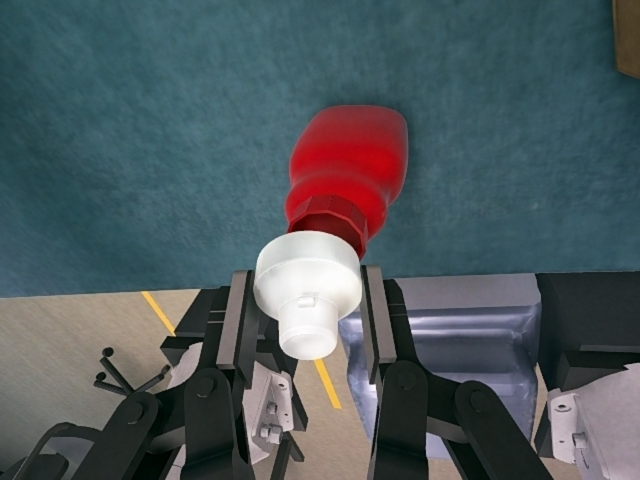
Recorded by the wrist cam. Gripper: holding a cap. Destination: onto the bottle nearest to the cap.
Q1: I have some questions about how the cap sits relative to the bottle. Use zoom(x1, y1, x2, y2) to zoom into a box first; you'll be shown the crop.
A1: zoom(200, 150, 420, 370)
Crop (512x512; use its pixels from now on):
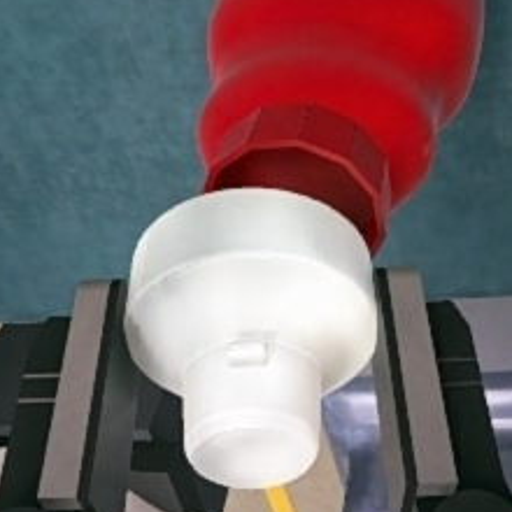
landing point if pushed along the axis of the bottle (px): [268, 223]
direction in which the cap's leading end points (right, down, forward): [-0.02, -0.70, 0.72]
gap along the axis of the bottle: 14.2 mm
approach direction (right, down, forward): [0.19, -0.59, 0.78]
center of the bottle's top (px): [290, 220]
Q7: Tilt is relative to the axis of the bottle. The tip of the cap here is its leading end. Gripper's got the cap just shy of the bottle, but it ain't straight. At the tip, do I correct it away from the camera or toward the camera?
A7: Away
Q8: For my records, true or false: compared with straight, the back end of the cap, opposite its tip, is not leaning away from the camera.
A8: False
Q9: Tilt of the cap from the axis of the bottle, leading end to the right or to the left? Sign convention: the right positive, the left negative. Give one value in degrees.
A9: -13
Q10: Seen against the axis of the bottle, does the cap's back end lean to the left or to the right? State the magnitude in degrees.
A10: right, 13 degrees
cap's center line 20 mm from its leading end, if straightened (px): [224, 356]
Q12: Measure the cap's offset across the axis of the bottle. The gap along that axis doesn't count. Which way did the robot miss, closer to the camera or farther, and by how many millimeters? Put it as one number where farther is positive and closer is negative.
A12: +2.5 mm
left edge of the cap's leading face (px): [133, 257]
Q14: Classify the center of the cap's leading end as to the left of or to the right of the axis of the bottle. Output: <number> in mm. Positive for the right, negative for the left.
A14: -3.8
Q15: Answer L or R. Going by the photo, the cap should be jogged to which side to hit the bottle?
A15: R
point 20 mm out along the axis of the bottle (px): [269, 292]
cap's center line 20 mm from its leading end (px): [252, 368]
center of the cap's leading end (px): [252, 272]
